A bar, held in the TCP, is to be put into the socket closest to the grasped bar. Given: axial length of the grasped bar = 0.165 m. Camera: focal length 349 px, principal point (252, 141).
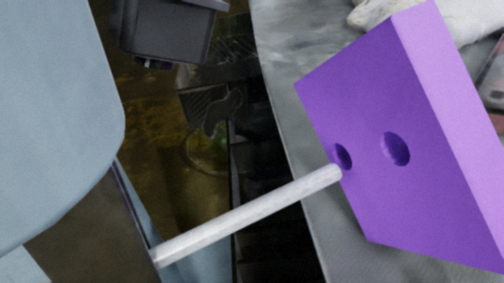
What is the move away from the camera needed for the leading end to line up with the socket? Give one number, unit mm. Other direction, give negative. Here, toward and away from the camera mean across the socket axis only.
0
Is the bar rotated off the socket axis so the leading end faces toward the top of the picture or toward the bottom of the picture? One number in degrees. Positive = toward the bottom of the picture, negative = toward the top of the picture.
4
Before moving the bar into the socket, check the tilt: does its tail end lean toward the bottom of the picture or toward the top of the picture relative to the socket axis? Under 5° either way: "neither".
neither
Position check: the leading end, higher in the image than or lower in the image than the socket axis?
lower
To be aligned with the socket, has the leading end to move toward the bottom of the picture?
no
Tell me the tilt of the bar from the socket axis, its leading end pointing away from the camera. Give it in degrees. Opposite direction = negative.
-1
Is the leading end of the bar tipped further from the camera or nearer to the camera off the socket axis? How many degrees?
nearer, 1°
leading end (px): (337, 170)
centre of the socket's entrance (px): (341, 156)
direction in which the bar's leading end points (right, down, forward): [0.89, -0.36, 0.29]
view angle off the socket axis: 60°
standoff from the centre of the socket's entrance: 6 mm
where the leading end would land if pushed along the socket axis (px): (346, 165)
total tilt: 4°
